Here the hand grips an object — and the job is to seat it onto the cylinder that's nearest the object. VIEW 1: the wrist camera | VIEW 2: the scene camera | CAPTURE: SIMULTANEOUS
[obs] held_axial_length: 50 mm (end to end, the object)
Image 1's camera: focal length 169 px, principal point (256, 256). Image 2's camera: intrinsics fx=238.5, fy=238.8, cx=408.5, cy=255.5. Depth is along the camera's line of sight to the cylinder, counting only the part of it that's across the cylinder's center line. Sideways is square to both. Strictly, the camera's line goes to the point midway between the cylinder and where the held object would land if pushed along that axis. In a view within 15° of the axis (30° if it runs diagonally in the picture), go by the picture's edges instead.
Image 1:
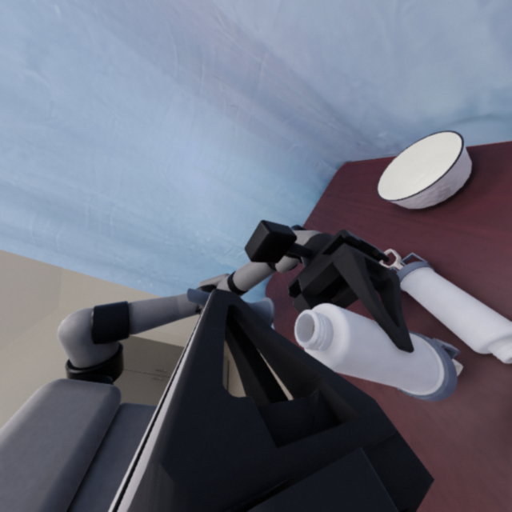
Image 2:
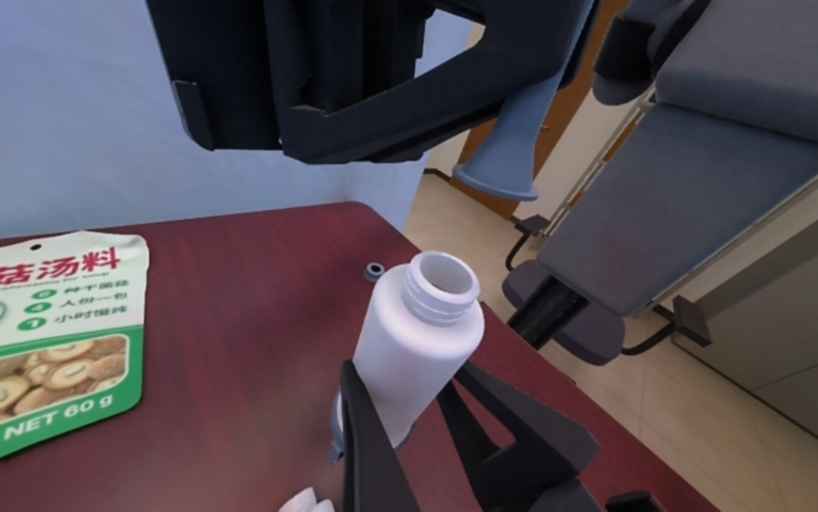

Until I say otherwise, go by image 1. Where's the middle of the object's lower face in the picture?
(264, 315)
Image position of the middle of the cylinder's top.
(304, 327)
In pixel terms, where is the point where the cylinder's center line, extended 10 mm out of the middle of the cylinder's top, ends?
(293, 323)
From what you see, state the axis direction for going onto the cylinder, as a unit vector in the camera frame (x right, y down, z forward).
[0.88, 0.37, 0.29]
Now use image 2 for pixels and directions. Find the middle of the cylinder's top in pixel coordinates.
(446, 272)
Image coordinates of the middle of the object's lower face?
(493, 182)
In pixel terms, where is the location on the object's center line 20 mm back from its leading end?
(531, 91)
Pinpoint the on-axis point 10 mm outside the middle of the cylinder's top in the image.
(458, 249)
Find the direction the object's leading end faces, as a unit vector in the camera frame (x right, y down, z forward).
[-0.21, 0.80, 0.56]
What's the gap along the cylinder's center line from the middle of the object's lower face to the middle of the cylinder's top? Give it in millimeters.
32.1 mm
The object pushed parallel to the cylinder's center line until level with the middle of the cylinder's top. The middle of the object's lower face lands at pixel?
(447, 271)
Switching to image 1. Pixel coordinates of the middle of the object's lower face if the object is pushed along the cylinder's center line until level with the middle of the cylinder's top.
(304, 328)
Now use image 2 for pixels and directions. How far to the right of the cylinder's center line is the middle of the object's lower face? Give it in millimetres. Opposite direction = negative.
0.1
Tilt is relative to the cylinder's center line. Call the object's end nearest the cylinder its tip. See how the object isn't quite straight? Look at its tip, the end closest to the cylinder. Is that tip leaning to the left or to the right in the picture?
Right
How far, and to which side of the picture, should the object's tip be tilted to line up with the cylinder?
5° to the left
